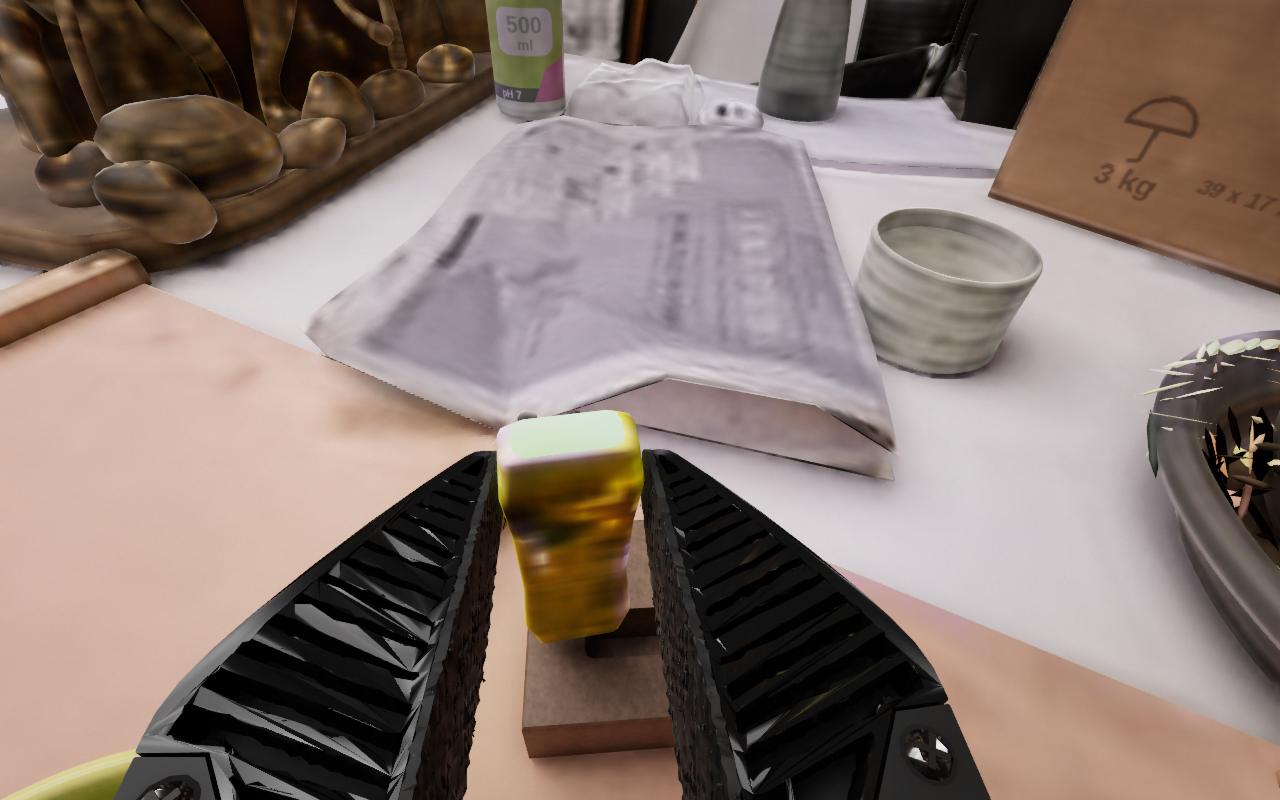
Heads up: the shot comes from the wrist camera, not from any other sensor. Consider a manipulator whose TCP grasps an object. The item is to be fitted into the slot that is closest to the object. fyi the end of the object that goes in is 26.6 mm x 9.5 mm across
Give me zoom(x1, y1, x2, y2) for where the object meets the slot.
zoom(390, 340, 810, 760)
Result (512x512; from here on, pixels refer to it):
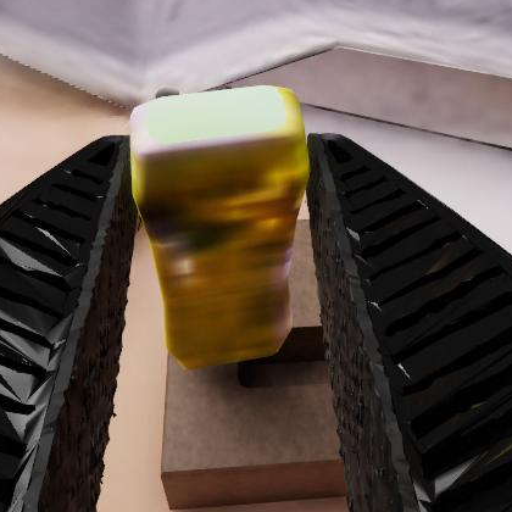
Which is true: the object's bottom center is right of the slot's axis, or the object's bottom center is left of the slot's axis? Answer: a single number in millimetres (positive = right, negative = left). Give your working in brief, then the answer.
Bottom at (229, 344), slot at (302, 355)
Gap along the axis ≈ 7.8 mm
Pushed straight in, it lands at (230, 359)
Its miss has a component of 72.5 px left
Scale that way ≈ 4.22 px/mm
Offset = 72.5 / 4.22 = 17.2 mm
Answer: -17.2
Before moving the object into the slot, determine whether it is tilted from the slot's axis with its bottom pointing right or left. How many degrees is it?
1 degree left
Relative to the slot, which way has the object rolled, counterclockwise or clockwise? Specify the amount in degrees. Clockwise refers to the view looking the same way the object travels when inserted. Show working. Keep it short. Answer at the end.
Across its bottom, its midline runs from (179, 353) to (277, 336)
Matched to the slot, that would run from (179, 347) to (278, 341)
So it's rolled about 7° counterclockwise
Answer: 7 degrees counterclockwise
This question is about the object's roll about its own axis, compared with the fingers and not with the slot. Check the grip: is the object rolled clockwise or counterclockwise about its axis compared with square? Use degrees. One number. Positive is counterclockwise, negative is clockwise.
7
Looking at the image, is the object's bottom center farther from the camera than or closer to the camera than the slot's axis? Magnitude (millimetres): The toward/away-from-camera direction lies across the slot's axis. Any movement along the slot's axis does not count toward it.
1.3 mm closer
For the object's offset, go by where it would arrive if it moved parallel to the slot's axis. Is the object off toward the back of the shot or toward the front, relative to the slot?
Toward the front
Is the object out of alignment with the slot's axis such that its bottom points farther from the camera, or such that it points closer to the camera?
farther
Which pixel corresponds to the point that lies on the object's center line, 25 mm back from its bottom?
(227, 309)
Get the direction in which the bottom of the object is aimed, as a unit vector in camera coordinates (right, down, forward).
[-0.07, 0.59, 0.80]
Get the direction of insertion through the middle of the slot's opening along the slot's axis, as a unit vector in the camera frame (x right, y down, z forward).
[-0.05, 0.73, 0.68]
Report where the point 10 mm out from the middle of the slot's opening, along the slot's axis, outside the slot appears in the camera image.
(304, 335)
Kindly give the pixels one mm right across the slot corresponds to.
4.2
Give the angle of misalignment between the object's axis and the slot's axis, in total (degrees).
10
